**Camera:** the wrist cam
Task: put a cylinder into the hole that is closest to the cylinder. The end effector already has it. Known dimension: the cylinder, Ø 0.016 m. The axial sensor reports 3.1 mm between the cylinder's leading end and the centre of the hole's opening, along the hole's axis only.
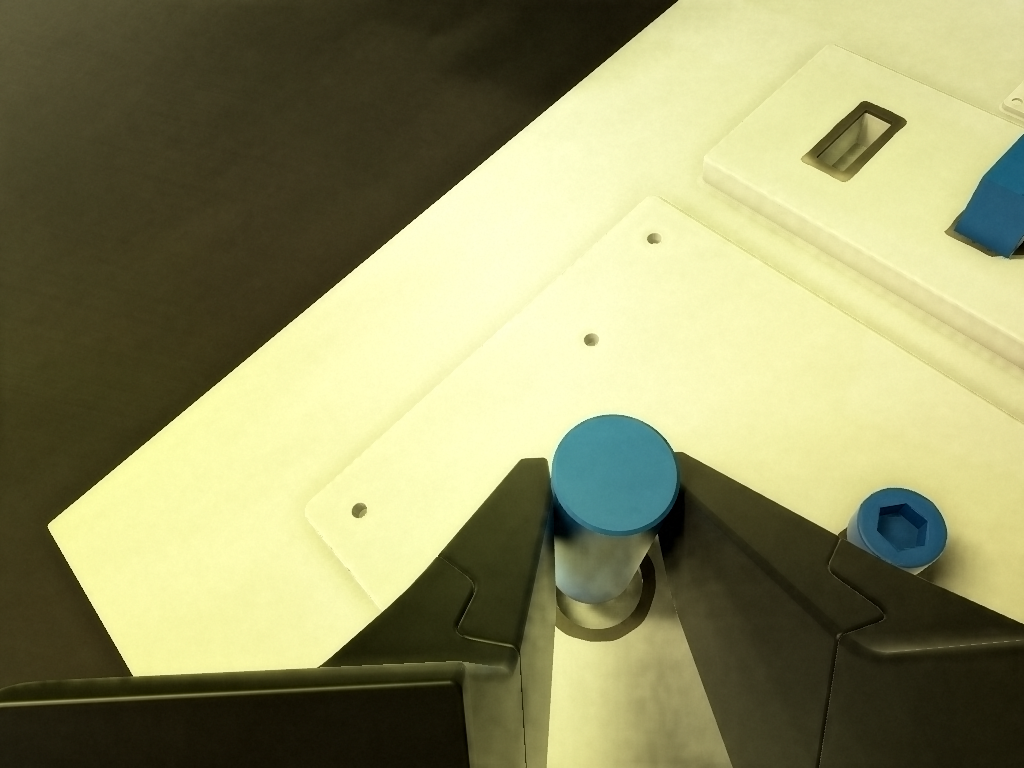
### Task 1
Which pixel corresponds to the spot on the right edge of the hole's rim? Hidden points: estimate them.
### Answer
(642, 579)
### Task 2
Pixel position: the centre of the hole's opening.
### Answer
(596, 581)
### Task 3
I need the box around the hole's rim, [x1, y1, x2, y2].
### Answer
[550, 536, 642, 628]
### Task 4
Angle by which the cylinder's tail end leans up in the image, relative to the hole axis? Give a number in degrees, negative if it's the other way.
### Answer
-1
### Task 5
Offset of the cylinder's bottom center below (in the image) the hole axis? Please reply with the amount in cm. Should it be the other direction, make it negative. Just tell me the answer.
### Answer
-0.32
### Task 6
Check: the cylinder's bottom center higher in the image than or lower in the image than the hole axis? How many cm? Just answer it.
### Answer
Higher, 0.32 cm
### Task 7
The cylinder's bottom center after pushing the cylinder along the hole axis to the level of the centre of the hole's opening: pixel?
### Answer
(592, 564)
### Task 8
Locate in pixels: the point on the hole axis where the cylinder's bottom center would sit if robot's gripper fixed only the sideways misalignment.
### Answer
(594, 577)
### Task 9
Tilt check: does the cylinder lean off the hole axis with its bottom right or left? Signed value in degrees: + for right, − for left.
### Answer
-8
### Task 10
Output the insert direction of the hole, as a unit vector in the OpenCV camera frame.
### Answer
[0.18, 0.46, 0.87]
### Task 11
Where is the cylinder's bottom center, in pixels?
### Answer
(590, 560)
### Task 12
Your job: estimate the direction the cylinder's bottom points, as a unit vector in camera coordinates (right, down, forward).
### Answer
[0.03, 0.44, 0.90]
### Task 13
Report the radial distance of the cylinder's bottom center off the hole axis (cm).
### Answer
0.33 cm
